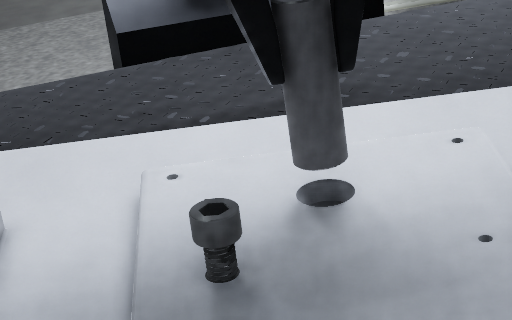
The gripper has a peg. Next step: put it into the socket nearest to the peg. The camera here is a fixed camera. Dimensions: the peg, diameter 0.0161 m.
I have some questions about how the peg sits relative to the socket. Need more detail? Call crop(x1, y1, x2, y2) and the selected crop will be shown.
crop(170, 0, 470, 300)
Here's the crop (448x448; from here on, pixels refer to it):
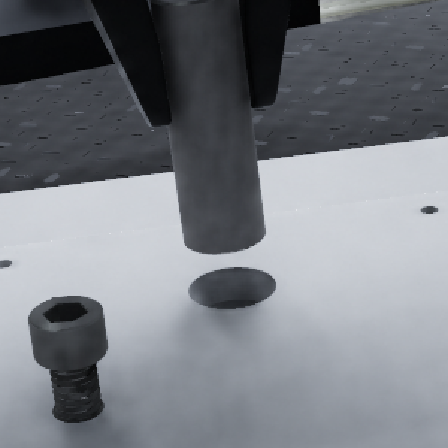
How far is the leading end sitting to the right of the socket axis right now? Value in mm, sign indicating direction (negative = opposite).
-1
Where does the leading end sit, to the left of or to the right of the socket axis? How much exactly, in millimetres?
Left, 1 mm
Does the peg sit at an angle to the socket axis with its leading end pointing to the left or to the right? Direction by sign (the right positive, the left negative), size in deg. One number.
+2
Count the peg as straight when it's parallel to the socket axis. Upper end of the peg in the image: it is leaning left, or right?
left
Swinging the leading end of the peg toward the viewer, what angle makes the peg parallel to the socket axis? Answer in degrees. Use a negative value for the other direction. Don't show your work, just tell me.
-4
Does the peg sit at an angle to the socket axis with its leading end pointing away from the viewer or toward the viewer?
Toward
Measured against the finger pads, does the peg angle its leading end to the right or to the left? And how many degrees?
Left, 1 degree
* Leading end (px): (225, 239)
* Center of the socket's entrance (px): (232, 287)
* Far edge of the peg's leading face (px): (223, 224)
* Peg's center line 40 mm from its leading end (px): (199, 40)
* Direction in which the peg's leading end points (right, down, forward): [0.14, 0.92, 0.36]
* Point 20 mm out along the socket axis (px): (223, 194)
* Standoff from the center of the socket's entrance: 10 mm
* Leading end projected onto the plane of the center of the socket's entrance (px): (229, 286)
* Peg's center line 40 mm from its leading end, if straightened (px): (207, 43)
